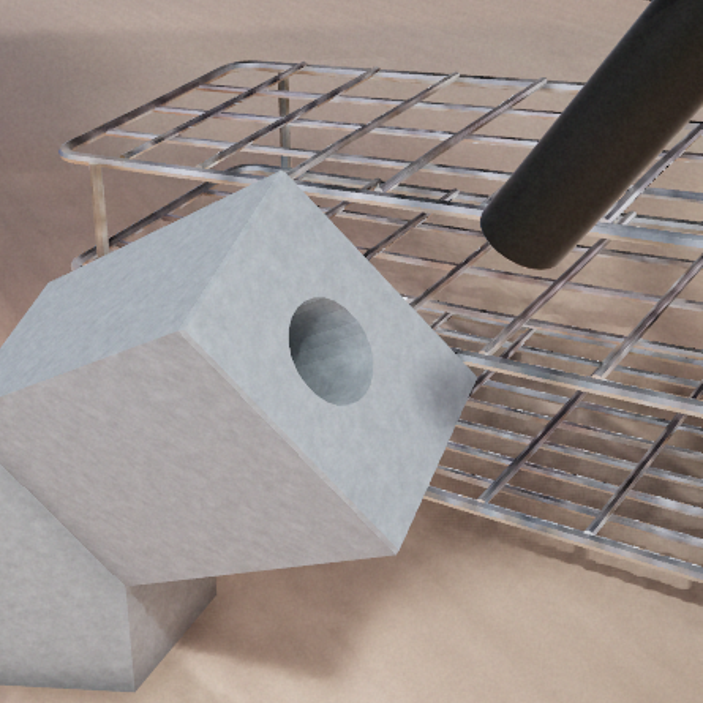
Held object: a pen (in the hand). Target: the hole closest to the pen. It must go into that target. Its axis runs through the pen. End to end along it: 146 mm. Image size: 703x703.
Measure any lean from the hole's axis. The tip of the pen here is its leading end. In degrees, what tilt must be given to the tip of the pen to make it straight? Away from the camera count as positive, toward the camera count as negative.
-4°

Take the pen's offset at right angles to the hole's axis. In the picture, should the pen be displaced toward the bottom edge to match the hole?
Yes

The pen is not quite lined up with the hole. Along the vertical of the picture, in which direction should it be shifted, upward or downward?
Downward

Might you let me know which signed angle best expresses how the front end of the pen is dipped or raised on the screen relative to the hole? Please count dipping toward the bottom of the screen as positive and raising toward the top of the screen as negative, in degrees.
+26°

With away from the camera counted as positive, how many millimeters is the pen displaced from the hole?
-2.5 mm
